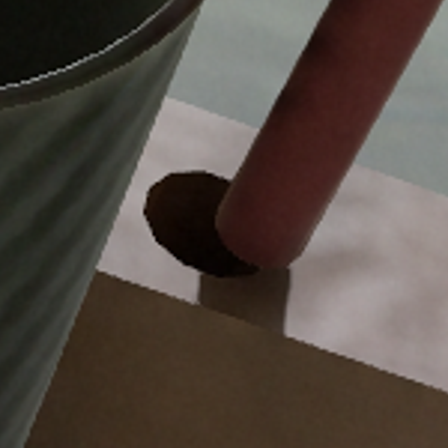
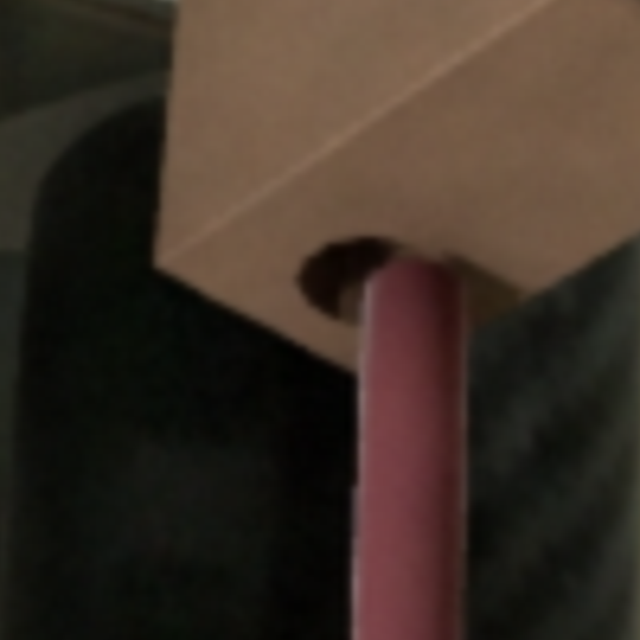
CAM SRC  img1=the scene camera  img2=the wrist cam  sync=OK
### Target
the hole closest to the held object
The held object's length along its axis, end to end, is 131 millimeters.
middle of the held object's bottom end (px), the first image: (255, 239)
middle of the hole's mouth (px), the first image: (211, 223)
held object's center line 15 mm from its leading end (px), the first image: (314, 132)
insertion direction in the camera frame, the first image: [-0.35, 0.65, 0.68]
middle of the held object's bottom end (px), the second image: (416, 281)
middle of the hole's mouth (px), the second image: (374, 283)
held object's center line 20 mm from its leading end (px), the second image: (411, 486)
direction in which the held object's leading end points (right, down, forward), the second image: [0.04, -0.92, 0.38]
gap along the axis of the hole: 1 mm
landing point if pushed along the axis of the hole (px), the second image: (417, 269)
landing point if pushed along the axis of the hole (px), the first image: (251, 247)

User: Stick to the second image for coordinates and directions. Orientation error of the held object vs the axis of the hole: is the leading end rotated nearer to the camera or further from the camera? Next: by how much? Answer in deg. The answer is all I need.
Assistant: 0 degrees

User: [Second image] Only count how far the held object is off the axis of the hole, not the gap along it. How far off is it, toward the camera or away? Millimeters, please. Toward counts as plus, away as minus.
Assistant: +2 mm

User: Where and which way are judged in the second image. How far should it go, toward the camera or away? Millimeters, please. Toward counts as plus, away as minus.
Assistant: -2 mm

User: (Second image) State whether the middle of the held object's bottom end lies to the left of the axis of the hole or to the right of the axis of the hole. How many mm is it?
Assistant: 4 mm right

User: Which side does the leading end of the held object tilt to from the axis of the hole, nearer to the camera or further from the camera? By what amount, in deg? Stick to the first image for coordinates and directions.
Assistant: 0 degrees

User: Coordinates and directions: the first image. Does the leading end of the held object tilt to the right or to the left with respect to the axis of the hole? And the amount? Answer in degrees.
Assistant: 1 degree left
